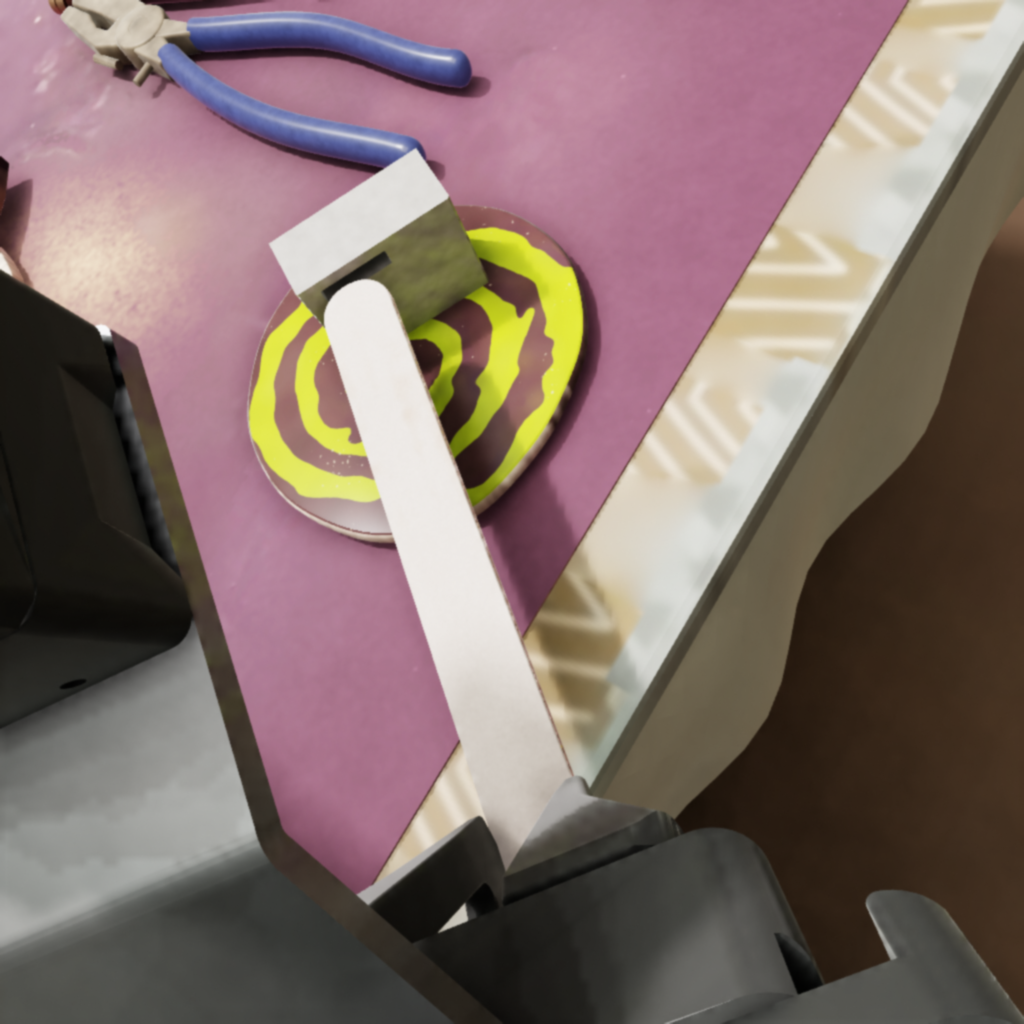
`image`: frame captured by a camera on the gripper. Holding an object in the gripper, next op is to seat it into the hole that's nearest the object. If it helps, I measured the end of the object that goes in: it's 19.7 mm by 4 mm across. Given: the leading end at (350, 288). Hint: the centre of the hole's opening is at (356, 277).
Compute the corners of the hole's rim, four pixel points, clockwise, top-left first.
(319, 292), (384, 250), (392, 262), (328, 303)

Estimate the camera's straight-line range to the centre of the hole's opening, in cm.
24.2 cm

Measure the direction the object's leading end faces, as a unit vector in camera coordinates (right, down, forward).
[-0.34, -0.84, 0.42]

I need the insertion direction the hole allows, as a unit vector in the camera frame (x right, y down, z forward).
[-0.46, -0.78, 0.42]

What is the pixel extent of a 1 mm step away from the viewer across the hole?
2.6

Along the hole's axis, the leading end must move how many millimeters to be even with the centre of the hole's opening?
4.2 mm

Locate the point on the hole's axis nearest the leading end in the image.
(362, 287)

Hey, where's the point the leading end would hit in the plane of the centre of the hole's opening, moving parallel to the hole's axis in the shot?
(344, 277)

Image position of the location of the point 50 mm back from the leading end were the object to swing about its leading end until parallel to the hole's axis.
(428, 423)

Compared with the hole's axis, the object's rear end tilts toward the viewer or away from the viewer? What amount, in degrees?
0°

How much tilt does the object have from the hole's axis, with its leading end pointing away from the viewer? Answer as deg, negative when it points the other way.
0

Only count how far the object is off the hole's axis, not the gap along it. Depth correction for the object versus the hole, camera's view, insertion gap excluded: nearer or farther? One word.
farther

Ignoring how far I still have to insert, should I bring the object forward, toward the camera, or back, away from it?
I should bring it back.

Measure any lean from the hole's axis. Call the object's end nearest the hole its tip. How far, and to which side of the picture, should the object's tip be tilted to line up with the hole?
8° to the left

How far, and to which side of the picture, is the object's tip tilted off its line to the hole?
8° to the right
